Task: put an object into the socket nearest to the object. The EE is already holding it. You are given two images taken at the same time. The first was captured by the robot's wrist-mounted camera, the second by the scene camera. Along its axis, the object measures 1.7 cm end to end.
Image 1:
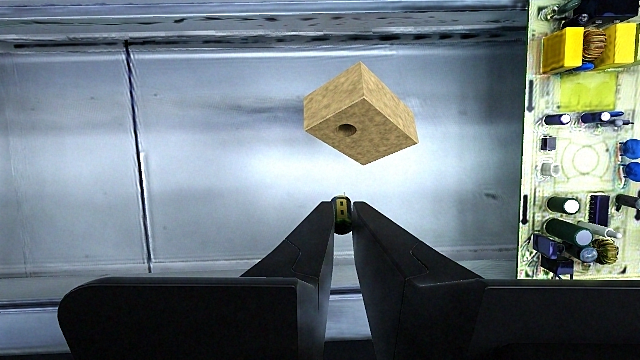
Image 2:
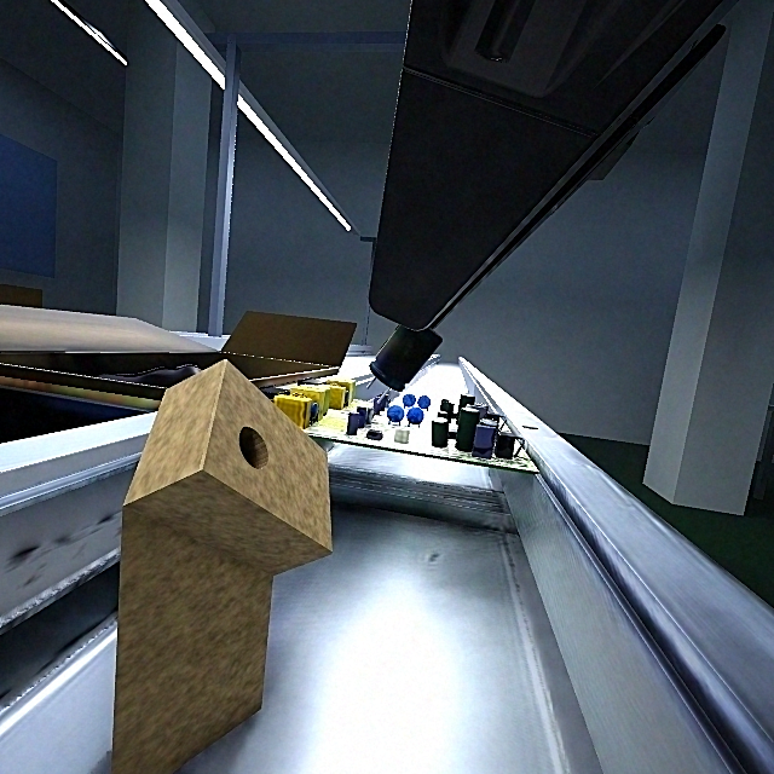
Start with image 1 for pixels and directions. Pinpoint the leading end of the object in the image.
(340, 195)

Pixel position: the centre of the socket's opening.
(345, 130)

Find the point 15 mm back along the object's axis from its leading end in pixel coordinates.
(341, 222)

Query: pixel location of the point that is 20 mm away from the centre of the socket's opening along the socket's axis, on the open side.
(348, 171)

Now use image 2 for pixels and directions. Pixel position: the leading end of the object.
(372, 395)

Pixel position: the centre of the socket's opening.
(253, 447)

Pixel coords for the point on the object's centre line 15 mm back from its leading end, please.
(419, 336)

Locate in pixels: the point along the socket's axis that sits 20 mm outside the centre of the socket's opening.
(330, 412)

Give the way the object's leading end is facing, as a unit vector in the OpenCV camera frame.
[-0.61, 0.76, 0.23]

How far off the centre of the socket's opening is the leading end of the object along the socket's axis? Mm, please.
30.8 mm

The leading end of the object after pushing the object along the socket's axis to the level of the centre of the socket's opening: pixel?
(245, 453)

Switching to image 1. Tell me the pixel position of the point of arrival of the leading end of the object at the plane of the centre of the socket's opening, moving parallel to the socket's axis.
(336, 131)

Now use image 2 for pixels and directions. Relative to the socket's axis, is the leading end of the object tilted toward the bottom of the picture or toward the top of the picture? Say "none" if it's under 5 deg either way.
down

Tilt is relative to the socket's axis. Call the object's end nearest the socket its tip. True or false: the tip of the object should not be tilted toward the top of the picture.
False

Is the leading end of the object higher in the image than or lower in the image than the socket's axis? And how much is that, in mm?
lower, 0.4 mm

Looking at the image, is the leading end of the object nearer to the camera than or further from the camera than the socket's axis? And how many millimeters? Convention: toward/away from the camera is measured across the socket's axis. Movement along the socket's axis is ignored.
nearer, 4.0 mm

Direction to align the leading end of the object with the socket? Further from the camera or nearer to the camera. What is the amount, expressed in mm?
further, 4.0 mm

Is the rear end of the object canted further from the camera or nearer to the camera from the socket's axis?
nearer

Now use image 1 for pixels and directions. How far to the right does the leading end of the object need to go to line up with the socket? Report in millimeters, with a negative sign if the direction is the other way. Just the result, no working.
4.0
